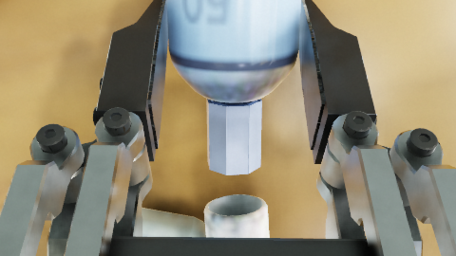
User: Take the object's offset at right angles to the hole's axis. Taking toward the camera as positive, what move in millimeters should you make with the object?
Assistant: -9.6 mm

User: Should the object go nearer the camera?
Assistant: No

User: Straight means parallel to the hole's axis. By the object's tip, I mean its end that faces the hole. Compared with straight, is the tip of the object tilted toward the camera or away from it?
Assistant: The tip is tilted 7° away from the camera.

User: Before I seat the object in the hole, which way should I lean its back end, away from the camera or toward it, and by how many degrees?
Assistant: Away from the camera, by 7 degrees.

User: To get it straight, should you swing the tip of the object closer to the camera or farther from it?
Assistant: closer

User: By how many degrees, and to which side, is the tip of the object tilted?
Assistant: 4° to the left

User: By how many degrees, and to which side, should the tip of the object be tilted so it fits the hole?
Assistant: 4° to the right

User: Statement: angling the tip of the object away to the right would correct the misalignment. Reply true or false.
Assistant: true
